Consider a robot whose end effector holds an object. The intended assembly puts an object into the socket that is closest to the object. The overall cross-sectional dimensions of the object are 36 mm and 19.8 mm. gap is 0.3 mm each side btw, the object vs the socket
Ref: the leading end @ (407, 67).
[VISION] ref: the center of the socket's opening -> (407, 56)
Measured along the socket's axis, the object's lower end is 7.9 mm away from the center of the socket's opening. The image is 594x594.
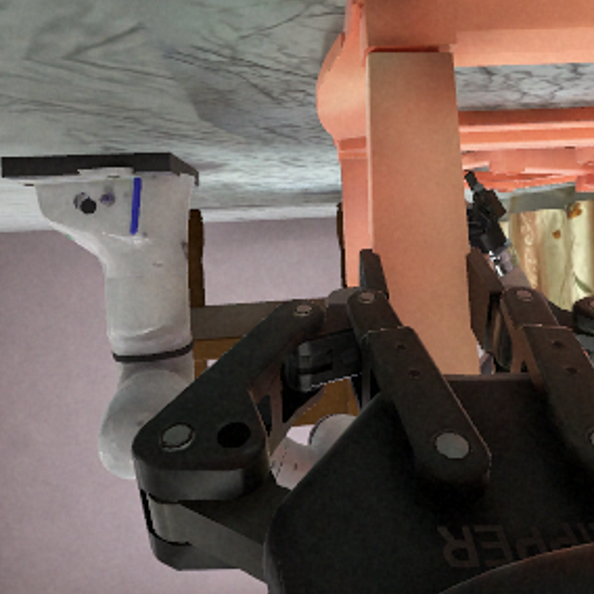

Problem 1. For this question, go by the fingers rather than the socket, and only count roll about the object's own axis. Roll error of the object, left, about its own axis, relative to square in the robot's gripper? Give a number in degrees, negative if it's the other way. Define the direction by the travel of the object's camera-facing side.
1

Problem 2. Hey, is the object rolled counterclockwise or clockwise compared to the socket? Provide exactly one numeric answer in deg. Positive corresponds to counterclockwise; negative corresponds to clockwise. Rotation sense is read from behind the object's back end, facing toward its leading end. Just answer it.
3

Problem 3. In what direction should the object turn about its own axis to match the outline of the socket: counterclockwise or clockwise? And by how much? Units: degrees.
Clockwise, 3°

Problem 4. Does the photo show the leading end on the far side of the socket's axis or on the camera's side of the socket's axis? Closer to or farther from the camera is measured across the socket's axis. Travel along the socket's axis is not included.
Camera's side

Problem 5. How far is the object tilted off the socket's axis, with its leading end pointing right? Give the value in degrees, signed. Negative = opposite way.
0

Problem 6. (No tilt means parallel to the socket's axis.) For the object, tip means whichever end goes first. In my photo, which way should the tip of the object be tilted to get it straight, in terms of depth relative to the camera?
Toward the camera

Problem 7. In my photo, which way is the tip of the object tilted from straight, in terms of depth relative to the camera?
Away from the camera
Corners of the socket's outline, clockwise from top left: (369, 48), (453, 45), (441, 64), (364, 66)
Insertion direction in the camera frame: [-0.05, -1.00, 0.03]
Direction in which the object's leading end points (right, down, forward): [-0.01, -0.97, 0.26]
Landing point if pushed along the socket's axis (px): (406, 49)
